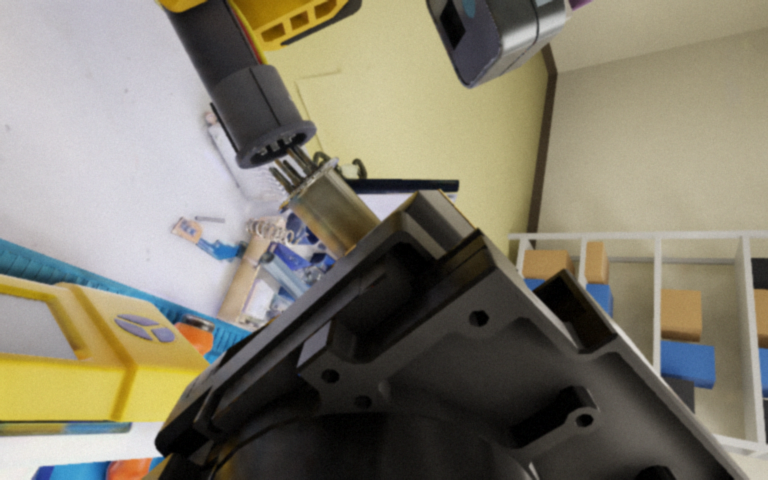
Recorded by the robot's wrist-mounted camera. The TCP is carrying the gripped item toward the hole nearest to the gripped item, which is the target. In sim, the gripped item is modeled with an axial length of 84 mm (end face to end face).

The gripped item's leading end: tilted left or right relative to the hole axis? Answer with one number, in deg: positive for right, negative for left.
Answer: -16
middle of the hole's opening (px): [278, 148]
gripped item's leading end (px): [282, 157]
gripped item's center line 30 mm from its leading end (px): [340, 220]
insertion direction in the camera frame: [-0.46, -0.89, -0.07]
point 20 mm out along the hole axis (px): [305, 200]
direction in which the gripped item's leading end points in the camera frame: [-0.67, -0.73, -0.12]
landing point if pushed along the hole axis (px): [278, 150]
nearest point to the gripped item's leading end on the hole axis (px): [282, 155]
